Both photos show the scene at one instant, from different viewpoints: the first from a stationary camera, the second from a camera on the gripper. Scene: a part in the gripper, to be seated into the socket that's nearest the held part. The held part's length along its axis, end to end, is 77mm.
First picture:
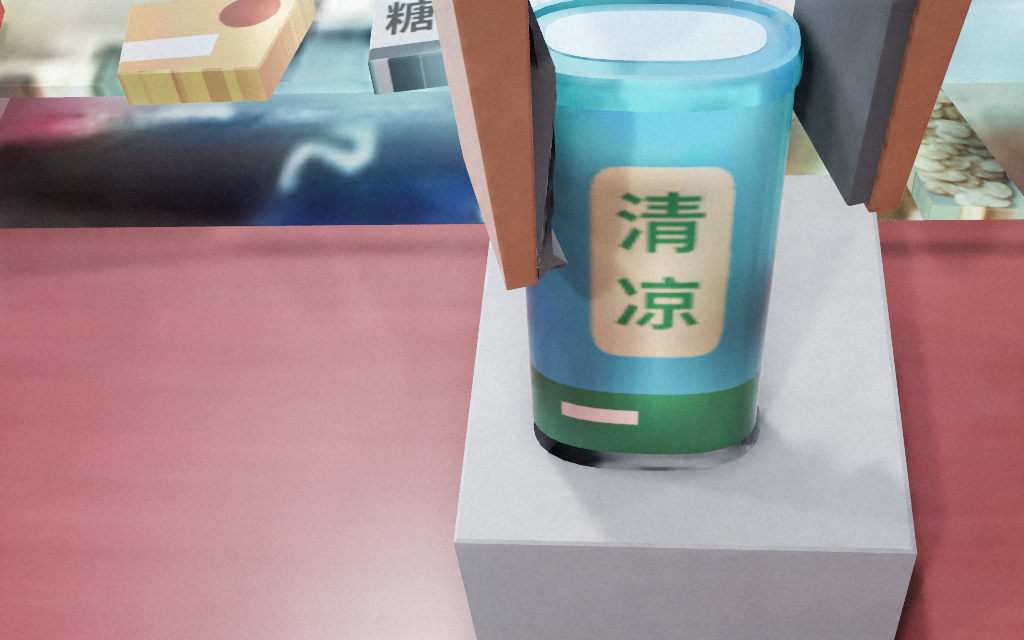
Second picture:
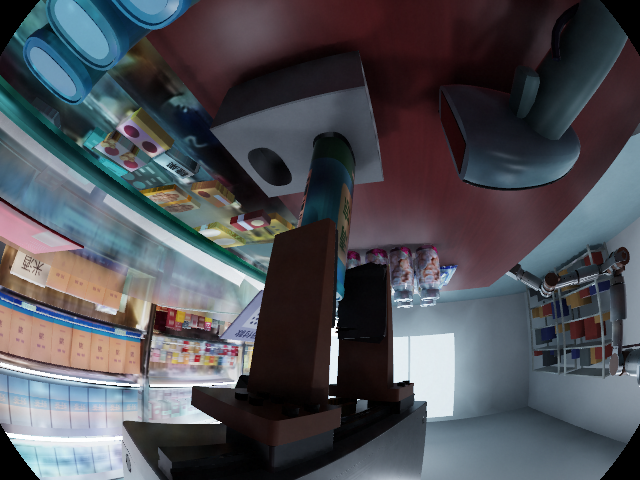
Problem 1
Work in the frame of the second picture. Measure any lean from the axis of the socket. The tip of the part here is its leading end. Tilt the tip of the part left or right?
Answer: Left
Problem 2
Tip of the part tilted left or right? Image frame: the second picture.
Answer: Right
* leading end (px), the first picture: (643, 407)
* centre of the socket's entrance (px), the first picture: (645, 418)
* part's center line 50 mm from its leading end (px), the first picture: (650, 187)
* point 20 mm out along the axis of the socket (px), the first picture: (644, 348)
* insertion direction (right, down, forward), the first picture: [0.09, 0.63, 0.77]
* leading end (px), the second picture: (335, 160)
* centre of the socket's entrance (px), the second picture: (335, 156)
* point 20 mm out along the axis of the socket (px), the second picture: (335, 182)
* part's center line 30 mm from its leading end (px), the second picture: (329, 203)
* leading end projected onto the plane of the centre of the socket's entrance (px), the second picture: (335, 156)
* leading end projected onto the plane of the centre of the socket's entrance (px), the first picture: (643, 418)
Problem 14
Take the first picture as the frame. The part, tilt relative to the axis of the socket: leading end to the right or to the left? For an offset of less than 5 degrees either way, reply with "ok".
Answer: ok
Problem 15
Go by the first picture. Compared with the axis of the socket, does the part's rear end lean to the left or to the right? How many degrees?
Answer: right, 2 degrees
